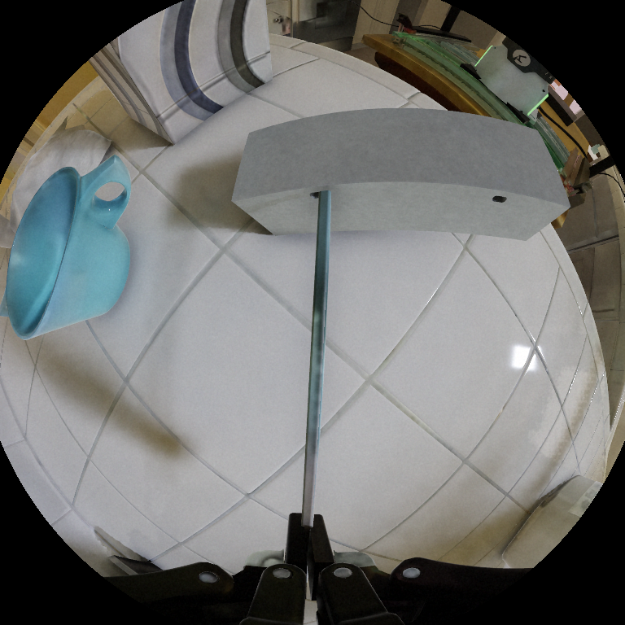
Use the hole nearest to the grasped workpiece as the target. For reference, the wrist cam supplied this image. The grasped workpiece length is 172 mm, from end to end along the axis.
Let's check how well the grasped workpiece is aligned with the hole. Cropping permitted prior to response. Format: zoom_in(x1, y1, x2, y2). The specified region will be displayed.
zoom_in(270, 150, 400, 280)
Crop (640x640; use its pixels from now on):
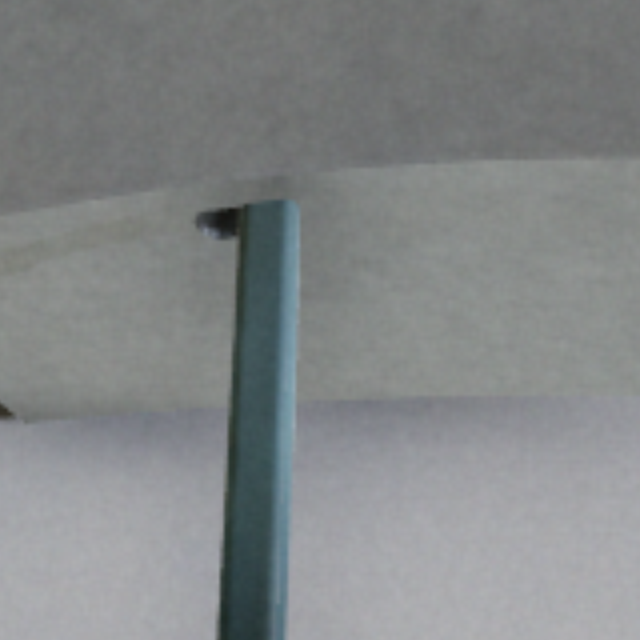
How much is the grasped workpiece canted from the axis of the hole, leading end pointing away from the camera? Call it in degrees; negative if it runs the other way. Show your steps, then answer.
If it were straight, the grasped workpiece would be seen about 57° from end-on
It's seen about 54° from end-on
Its back end leans 57 - 54 = 3° towards the camera, so its leading end points away from the camera
Answer: 3
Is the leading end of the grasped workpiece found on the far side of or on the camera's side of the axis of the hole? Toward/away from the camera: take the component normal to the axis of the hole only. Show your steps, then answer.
Leading end at [269, 211], hole at [234, 223]
Gap along the axis ≈ 2.0 mm
Pushed straight in, it lands at [270, 190]
Its miss has a component of 35.0 px towards the camera
Scale that way ≈ 6.9 px/mm
Offset = 35.0 / 6.9 = 5.1 mm
Answer: Camera's side
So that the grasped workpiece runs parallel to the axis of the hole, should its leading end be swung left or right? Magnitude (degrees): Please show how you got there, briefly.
Leading end at [269, 211]
20 mm back along its center line: [260, 450]
If it were straight, that would be at [257, 456]
The difference has a component of 1.8 px right
At about 14.88 px/mm, that's 1.8 / 14.88 = 0.1 mm
Its back end leans asin(0.1 / 20) = 0° that way
Answer: 0 degrees
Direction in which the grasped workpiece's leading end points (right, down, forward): [0.05, -0.99, 0.12]
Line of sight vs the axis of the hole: 58 degrees
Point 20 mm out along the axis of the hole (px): [220, 454]
